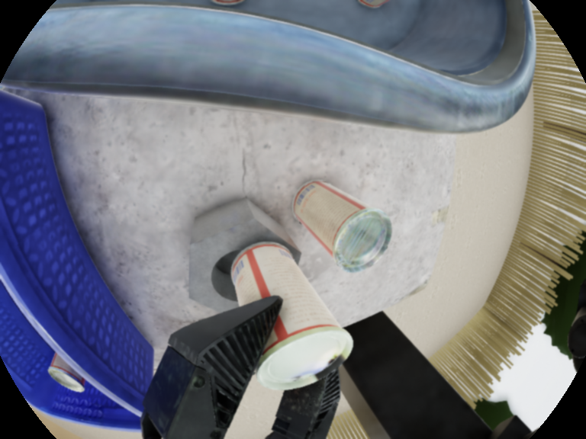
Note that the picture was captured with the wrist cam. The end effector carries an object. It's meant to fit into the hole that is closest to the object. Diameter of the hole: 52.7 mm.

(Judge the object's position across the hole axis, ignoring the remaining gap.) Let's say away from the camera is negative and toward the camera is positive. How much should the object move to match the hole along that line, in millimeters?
-4.4 mm

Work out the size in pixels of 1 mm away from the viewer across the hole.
1.0

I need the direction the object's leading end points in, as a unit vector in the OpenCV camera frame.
[-0.34, -0.35, 0.87]

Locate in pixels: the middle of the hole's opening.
x=244, y=277

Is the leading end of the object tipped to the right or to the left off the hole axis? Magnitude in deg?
Left, 1°

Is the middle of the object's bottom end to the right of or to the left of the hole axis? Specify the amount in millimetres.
Right, 16.3 mm

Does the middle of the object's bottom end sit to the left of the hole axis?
No

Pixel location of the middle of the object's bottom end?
x=263, y=270

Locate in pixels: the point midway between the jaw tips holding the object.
x=302, y=305

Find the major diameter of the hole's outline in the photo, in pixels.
65 px

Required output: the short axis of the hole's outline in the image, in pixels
52 px

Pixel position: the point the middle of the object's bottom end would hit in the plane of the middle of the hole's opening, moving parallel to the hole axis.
x=262, y=267

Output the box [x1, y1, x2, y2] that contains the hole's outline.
[211, 248, 275, 301]

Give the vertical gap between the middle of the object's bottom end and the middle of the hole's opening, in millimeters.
4.3 mm

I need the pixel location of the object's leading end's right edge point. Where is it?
x=293, y=260
